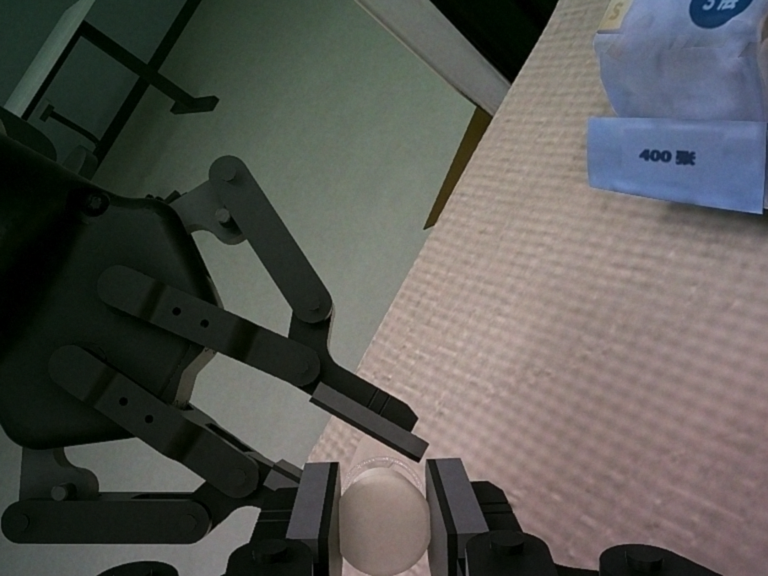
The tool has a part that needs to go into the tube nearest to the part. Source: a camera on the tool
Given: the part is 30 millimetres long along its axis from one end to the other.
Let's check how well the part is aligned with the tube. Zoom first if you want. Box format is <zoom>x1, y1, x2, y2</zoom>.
<zoom>330, 416, 490, 576</zoom>
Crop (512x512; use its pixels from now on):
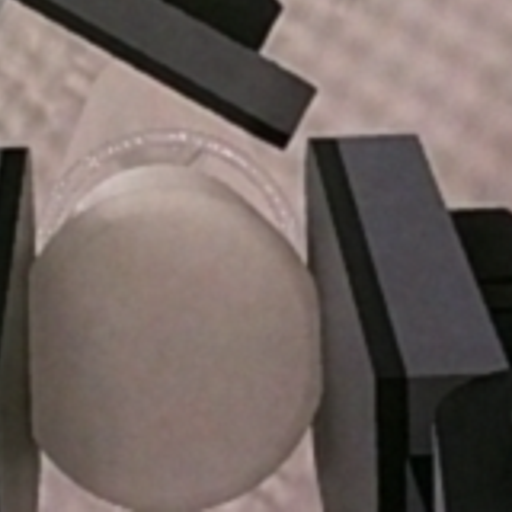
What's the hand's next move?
It's lined up and straight, so slide it straight in.
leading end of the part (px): [162, 279]
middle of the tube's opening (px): [167, 269]
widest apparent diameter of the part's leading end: 235 px
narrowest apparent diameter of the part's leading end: 227 px
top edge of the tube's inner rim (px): [167, 146]
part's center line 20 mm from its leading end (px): [166, 324]
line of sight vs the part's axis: 8 deg
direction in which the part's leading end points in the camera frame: [-0.02, 0.12, 0.99]
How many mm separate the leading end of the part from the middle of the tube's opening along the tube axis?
Hard to tell when looking along the axis: probably 0 to 9 mm. A look from the side would help.
